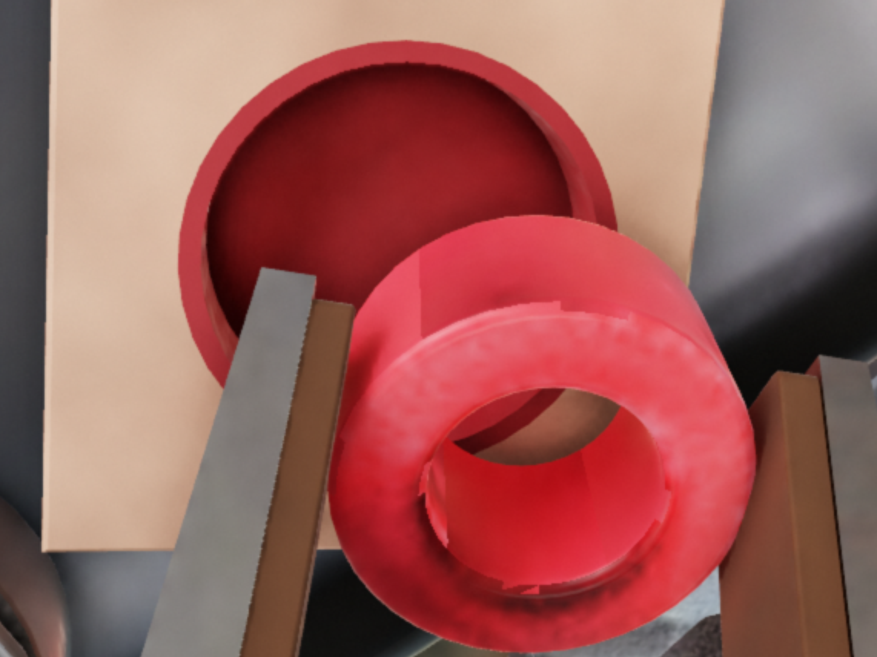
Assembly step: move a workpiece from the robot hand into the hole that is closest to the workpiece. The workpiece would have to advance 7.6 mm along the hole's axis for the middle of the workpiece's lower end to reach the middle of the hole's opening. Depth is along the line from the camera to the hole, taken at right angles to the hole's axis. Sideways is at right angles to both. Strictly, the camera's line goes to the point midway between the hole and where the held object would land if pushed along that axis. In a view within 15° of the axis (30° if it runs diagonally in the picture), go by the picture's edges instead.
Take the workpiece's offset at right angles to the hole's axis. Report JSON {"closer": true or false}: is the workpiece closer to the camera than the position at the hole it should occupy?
{"closer": false}
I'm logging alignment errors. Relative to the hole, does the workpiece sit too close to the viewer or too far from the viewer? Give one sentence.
It sits too far from the viewer.
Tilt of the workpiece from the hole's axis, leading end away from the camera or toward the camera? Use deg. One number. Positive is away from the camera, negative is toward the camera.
-8
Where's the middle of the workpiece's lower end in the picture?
x=527, y=381
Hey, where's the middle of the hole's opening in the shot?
x=407, y=263
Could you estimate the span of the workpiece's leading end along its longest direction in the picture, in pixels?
373 px
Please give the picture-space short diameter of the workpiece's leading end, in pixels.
317 px
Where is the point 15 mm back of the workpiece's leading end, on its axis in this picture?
x=546, y=492
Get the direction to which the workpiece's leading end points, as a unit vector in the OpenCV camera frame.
[-0.10, -0.42, 0.90]
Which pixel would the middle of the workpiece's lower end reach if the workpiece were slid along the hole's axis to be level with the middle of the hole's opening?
x=509, y=353
